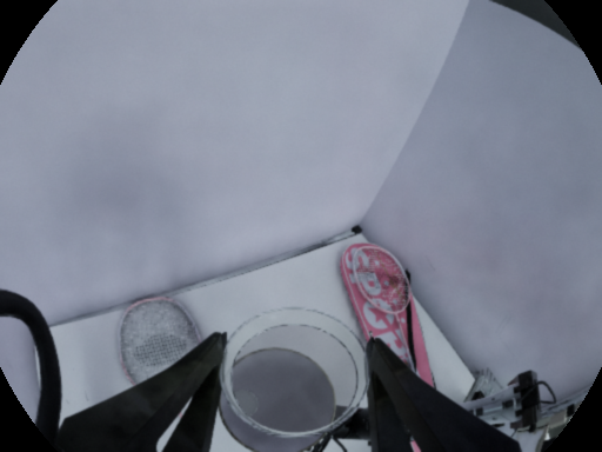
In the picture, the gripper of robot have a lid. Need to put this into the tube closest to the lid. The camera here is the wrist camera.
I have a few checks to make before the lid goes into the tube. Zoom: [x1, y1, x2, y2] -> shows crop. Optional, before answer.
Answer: [190, 192, 450, 452]
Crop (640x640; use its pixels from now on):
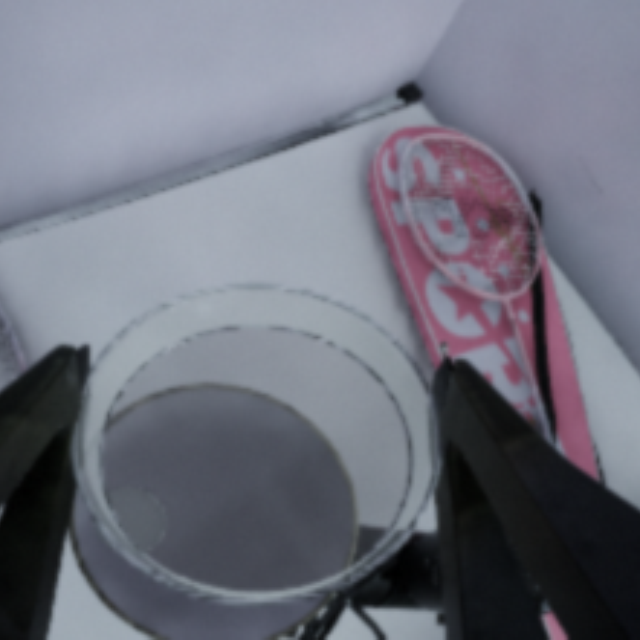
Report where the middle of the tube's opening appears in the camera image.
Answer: (219, 516)
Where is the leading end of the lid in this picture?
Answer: (256, 450)
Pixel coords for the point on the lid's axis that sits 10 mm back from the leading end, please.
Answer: (256, 431)
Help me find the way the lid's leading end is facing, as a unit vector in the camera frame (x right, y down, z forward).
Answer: [-0.03, 0.85, 0.53]
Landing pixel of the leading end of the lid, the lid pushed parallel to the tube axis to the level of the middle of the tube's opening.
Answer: (234, 461)
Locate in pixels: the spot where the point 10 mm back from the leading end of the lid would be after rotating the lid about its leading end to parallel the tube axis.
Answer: (269, 443)
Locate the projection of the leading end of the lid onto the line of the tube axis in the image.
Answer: (239, 515)
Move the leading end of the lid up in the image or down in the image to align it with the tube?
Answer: down
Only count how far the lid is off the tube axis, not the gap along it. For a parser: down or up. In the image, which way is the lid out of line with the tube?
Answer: up
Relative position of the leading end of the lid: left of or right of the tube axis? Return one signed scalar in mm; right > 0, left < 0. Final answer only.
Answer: 3.1
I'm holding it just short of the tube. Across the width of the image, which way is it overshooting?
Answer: To the right.
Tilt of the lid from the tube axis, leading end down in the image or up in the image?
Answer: down
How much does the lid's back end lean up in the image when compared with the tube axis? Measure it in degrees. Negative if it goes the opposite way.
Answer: 12
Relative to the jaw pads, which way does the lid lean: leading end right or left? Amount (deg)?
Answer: 0°
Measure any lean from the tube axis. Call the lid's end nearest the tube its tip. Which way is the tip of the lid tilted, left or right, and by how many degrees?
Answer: Right, 14 degrees
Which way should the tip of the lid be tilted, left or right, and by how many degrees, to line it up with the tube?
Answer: Left, 14 degrees
